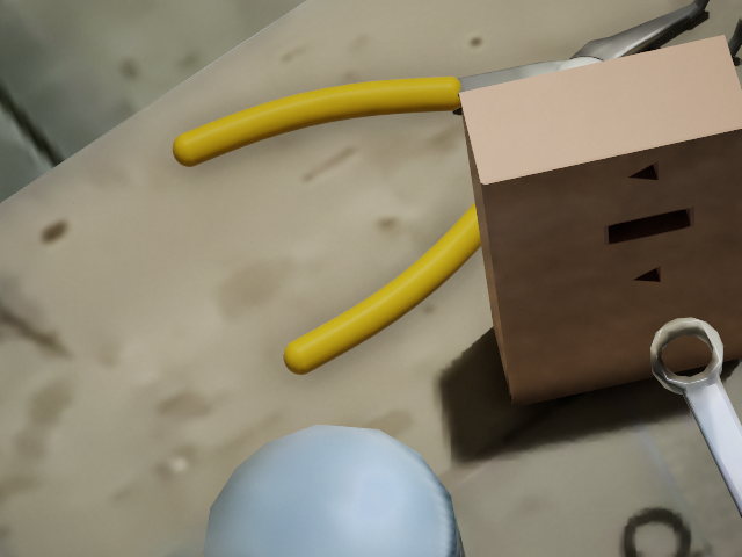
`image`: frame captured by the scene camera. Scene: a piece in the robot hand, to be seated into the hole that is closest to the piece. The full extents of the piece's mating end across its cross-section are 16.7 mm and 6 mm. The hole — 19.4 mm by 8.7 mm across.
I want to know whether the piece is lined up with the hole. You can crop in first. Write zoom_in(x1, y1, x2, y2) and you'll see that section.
zoom_in(342, 157, 742, 557)
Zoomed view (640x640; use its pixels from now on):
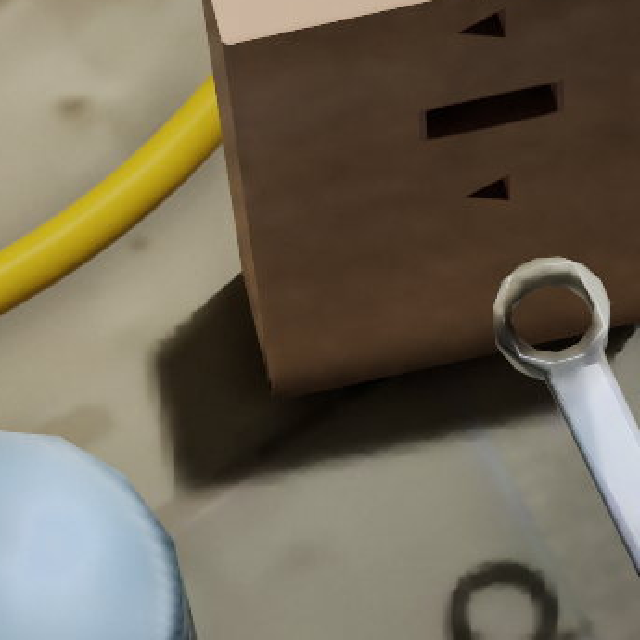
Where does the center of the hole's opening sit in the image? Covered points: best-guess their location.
[491, 111]
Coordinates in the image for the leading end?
[528, 268]
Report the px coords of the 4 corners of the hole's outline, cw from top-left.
[425, 110], [557, 81], [557, 112], [427, 140]
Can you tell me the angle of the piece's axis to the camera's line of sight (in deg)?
72°
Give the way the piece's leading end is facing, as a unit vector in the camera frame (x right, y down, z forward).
[-0.37, -0.85, 0.37]
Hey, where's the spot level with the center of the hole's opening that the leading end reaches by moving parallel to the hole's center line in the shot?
[484, 113]
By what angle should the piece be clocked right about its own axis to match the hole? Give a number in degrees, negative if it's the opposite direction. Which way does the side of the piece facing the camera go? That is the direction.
3
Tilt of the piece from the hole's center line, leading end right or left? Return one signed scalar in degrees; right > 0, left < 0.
-9
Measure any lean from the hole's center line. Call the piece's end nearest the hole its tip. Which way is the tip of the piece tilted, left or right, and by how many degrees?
Left, 9 degrees
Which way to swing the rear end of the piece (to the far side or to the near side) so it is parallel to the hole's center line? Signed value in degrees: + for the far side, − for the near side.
-9
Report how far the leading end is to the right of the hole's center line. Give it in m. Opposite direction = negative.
-0.0010
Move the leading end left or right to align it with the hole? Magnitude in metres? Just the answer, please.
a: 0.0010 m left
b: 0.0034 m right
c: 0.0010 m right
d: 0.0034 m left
c
